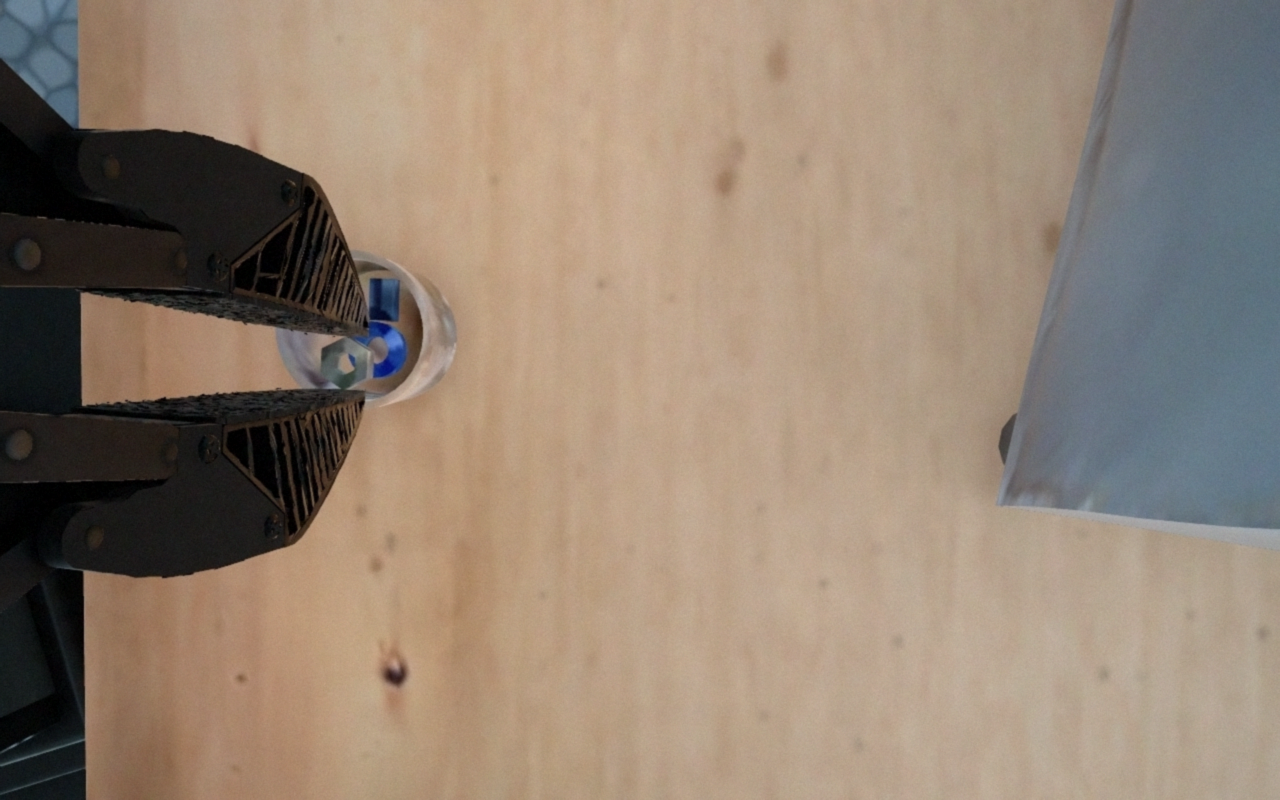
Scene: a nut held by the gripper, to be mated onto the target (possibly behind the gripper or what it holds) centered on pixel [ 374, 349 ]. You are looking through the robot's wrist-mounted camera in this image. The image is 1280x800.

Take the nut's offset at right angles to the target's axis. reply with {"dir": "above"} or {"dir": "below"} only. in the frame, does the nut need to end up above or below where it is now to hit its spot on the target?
{"dir": "above"}

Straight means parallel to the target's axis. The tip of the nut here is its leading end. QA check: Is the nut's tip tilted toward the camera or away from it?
The tip is tilted 5° away from the camera.

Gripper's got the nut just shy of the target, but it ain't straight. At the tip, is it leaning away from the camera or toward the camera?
Away

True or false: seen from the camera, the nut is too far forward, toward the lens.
True

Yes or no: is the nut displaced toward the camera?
Yes

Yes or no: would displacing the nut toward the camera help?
No
